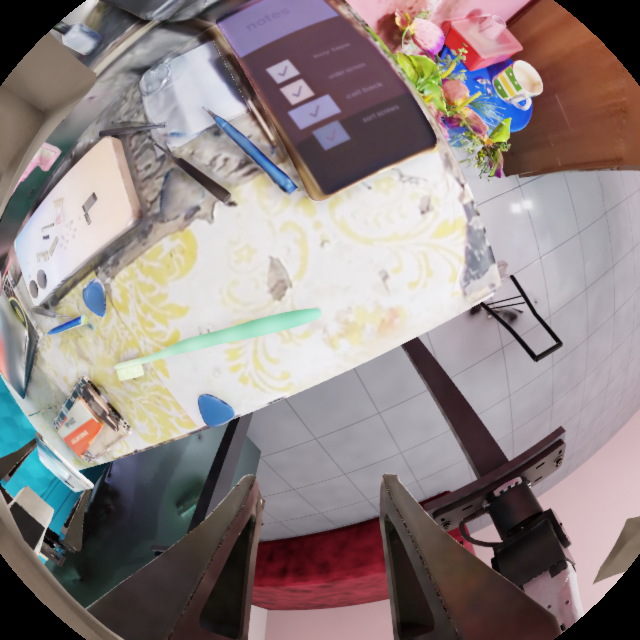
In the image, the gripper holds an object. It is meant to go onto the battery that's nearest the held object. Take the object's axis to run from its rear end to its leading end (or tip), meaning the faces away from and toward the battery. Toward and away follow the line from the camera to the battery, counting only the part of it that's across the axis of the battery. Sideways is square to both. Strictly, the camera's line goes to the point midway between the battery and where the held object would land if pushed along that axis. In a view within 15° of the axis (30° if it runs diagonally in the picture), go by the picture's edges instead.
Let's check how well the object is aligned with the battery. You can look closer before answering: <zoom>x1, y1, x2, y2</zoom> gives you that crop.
<zoom>0, 360, 200, 560</zoom>
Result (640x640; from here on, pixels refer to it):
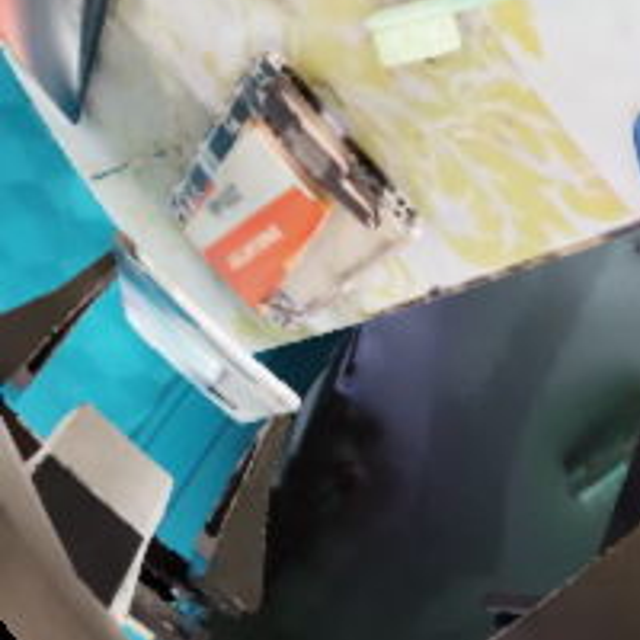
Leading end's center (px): (191, 343)
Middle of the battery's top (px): (250, 232)
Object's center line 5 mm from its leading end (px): (184, 352)
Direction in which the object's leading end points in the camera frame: [0.08, -0.46, 0.88]
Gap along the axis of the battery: 42.8 mm
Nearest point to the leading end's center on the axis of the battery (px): (186, 304)
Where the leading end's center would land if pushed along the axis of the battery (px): (248, 274)

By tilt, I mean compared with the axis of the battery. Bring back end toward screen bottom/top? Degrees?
Toward screen top, 4°

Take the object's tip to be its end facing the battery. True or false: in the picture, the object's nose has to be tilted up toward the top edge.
False

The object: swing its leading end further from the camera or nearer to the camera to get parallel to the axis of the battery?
Further

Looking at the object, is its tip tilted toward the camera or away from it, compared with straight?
toward

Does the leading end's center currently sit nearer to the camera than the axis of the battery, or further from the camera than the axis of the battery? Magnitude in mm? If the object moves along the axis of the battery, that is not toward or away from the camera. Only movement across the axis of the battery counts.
Unclear from this view: somewhere between 28.0 mm further and 43.0 mm further. A closer look or another angle would help.
